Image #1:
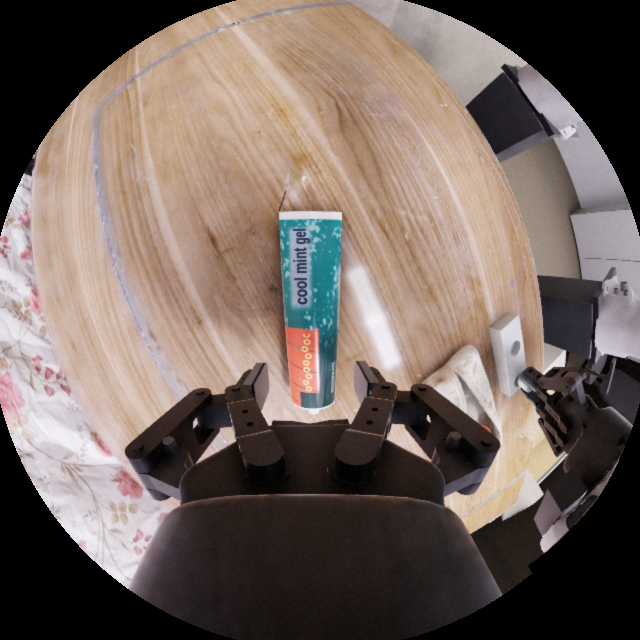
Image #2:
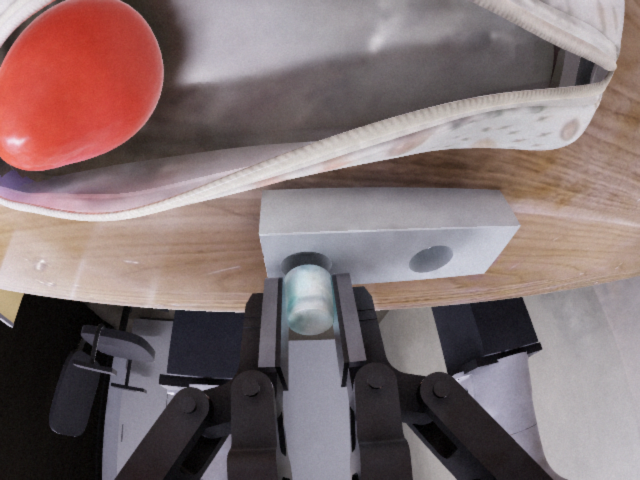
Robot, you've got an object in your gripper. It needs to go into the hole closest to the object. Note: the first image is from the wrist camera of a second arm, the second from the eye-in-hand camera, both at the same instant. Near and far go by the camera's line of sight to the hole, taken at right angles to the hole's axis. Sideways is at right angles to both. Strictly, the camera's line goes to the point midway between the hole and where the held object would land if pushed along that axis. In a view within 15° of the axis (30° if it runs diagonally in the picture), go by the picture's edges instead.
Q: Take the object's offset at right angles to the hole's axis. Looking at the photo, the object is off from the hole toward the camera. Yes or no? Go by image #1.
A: No

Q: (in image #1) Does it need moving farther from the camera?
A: No.

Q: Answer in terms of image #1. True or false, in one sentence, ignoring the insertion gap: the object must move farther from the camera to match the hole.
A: False, it must not move farther from the camera.

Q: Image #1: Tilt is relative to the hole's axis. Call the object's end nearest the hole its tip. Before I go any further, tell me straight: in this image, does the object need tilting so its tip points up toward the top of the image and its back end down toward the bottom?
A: No

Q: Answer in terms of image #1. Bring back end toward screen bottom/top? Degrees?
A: Toward screen top, 11°

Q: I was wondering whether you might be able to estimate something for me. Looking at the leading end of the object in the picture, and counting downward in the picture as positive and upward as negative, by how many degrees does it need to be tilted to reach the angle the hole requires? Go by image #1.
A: +11°

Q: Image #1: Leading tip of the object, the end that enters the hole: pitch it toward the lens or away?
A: Toward the lens

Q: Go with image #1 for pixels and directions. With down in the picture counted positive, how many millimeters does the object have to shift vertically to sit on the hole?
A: 4 mm

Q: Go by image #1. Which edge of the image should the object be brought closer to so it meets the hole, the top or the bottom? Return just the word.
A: bottom

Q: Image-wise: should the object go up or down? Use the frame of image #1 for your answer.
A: Down
